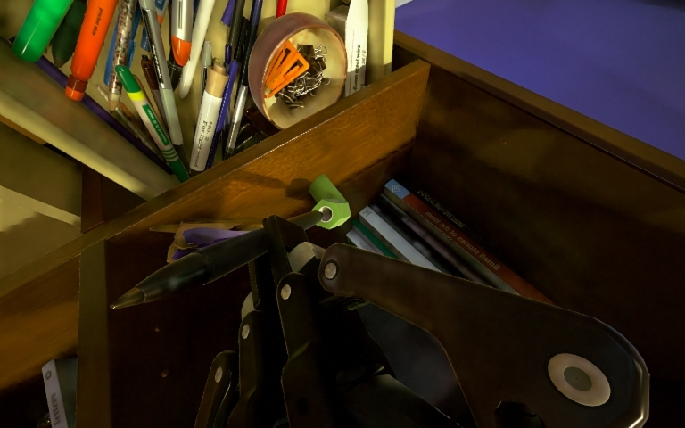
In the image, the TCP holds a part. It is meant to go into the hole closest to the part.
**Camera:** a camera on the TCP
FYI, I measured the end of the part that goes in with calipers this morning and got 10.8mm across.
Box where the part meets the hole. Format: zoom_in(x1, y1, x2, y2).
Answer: zoom_in(260, 150, 360, 250)
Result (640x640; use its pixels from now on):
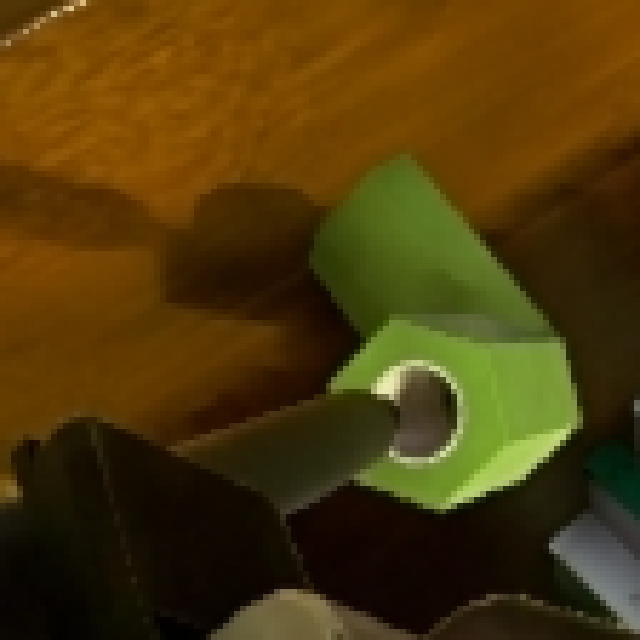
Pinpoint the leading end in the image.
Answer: (381, 417)
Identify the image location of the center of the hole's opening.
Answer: (415, 413)
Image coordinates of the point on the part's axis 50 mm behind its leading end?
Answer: (221, 488)
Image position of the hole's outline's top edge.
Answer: (407, 366)
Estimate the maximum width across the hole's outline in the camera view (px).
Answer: 94 px
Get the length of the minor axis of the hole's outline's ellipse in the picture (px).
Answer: 87 px
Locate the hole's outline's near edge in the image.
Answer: (459, 405)
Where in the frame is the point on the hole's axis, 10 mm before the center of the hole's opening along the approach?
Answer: (388, 417)
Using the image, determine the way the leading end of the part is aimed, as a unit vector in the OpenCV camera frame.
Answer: [0.21, -0.13, 0.97]
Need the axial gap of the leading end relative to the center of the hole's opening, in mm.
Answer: 8.0 mm
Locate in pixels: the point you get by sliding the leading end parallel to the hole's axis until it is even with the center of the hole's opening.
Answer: (404, 413)
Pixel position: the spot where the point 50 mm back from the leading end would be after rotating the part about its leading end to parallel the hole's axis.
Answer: (185, 451)
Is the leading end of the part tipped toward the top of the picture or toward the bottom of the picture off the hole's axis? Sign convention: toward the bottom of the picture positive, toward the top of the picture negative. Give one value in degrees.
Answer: -4.8
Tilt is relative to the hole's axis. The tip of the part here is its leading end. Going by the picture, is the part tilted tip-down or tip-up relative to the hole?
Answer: tip-up
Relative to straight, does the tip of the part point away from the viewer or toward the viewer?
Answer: away
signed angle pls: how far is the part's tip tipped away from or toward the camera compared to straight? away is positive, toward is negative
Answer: +3.5°
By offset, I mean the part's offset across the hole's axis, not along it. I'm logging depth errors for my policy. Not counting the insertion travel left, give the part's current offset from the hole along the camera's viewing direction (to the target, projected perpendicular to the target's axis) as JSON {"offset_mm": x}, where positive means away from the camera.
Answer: {"offset_mm": 1.7}
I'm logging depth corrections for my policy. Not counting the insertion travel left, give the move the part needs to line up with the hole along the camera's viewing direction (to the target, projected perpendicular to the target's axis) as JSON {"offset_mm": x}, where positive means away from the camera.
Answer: {"offset_mm": -1.7}
